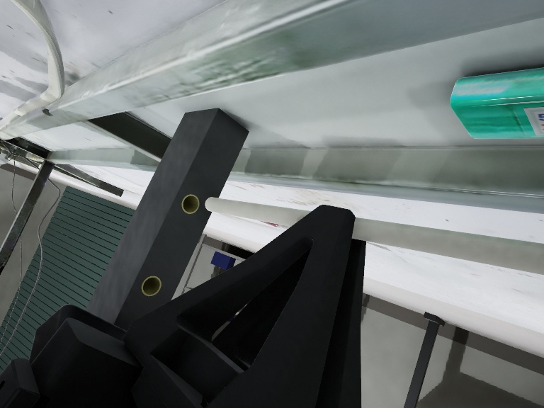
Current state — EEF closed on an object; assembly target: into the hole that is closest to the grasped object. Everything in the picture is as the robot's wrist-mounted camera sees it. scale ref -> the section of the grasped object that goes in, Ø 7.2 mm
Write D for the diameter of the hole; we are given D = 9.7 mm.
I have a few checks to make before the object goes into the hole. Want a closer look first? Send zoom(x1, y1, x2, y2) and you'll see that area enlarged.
zoom(150, 150, 250, 250)
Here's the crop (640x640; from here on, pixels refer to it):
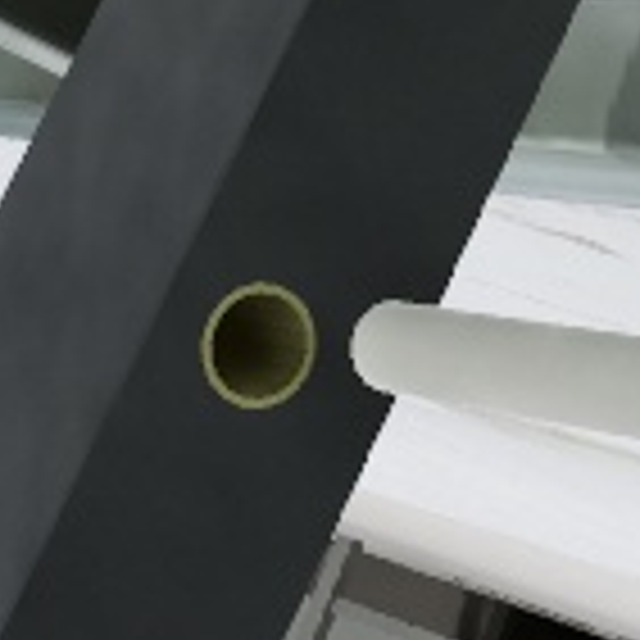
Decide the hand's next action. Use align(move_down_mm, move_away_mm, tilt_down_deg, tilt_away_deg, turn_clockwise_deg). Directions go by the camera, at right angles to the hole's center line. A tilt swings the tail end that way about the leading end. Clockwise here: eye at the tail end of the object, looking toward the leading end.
align(2.4, 6.6, 2, -1, 0)
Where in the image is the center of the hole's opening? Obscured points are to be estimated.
[259, 346]
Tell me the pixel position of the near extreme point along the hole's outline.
[211, 335]
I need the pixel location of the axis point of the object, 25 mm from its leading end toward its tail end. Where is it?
[576, 376]
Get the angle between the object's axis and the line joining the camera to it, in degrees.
33°
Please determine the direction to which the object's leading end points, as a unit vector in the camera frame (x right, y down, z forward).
[-0.66, -0.09, 0.75]
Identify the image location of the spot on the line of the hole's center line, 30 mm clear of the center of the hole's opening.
[438, 388]
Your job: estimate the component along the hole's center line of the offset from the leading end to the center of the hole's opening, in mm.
31.4 mm
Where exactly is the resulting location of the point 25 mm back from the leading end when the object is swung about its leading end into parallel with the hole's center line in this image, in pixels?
[570, 385]
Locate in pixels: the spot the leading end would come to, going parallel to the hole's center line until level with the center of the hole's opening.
[201, 304]
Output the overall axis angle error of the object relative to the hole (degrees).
2°
